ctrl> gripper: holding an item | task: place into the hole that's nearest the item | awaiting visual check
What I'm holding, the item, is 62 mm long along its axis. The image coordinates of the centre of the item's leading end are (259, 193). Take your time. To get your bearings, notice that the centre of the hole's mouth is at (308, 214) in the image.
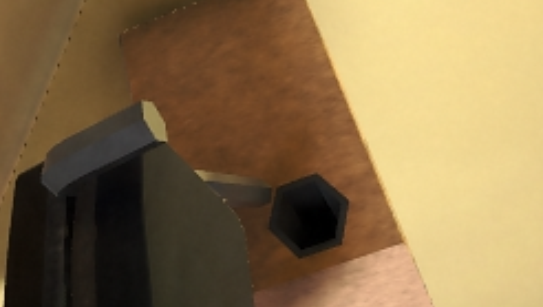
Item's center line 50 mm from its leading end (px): (99, 178)
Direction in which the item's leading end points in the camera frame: [0.46, 0.23, 0.86]
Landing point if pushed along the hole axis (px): (262, 197)

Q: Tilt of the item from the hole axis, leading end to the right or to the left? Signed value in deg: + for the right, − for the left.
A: +6

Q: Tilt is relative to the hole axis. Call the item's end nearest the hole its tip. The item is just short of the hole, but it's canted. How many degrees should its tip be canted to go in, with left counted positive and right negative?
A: +6°

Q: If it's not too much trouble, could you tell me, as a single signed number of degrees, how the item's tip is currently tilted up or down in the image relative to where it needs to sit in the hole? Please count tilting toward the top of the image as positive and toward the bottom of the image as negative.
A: +22°

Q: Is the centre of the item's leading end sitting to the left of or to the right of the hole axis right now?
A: Left

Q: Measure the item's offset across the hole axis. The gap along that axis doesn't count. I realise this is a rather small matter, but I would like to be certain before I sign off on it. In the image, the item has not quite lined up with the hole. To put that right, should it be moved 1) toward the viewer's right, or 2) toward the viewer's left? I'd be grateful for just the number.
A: 1

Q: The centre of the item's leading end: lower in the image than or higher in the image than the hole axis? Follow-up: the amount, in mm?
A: Higher, 4 mm

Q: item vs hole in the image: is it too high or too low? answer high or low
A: high
